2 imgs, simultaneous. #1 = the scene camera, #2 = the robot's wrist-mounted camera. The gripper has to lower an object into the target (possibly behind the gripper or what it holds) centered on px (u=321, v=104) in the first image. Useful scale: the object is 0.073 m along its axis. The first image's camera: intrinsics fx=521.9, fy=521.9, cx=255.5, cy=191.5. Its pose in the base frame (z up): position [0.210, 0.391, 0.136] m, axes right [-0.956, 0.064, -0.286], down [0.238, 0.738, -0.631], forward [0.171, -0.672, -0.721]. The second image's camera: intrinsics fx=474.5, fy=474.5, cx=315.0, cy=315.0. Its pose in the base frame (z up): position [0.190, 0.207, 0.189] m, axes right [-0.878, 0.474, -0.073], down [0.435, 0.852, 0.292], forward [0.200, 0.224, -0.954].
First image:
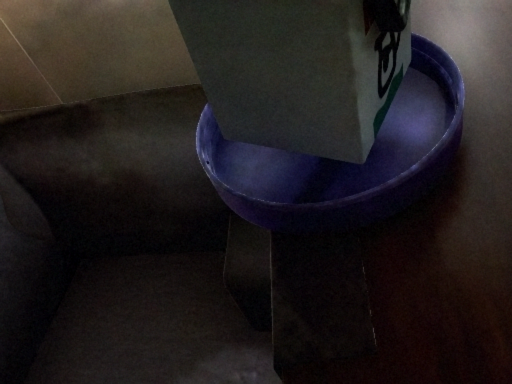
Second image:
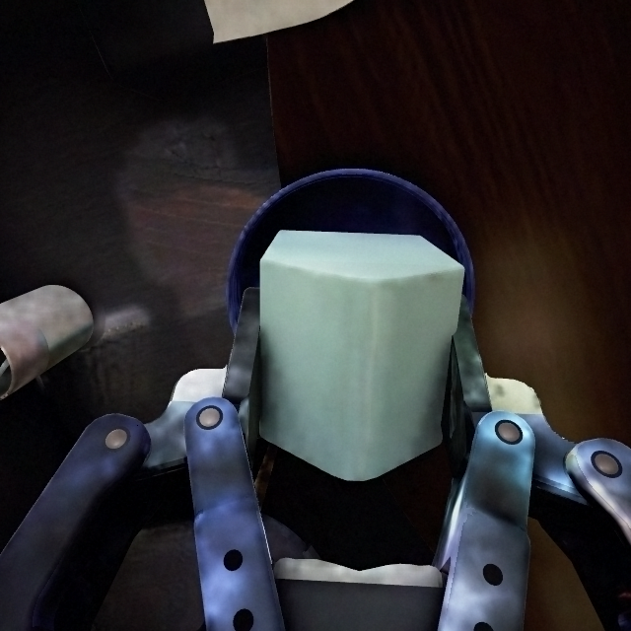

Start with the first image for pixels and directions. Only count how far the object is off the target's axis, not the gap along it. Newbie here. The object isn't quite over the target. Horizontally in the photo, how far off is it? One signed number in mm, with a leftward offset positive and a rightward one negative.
+1 mm
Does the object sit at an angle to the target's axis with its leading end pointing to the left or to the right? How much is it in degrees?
Left, 2.6°
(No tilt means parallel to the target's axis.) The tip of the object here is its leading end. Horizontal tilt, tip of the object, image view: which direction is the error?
Left
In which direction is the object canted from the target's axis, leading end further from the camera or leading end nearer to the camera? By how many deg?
Further, 1.8°
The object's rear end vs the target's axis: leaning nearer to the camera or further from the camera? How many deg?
Nearer, 1.8°
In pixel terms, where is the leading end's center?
(318, 100)
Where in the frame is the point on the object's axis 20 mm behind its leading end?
(308, 53)
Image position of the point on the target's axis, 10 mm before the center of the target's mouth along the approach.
(315, 81)
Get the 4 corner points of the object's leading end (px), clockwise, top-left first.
(282, 48), (412, 60), (364, 166), (223, 140)
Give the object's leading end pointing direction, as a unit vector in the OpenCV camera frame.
[0.24, 0.62, 0.75]
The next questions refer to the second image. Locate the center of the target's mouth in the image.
(347, 298)
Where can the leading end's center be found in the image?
(345, 300)
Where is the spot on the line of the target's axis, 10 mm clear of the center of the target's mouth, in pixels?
(347, 305)
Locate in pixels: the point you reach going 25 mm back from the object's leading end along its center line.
(349, 321)
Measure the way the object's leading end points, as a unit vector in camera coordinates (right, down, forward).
[0.02, -0.30, 0.95]
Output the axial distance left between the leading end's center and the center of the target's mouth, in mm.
2 mm
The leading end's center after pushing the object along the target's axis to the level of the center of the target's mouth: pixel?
(345, 299)
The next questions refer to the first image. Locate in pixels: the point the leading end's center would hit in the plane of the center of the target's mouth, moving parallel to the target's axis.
(319, 104)
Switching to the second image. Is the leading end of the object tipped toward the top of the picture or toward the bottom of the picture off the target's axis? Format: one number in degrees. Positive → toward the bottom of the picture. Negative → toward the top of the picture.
-0.3
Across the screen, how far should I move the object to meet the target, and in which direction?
1 mm to the right
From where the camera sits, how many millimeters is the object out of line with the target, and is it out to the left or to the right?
1 mm, to the left
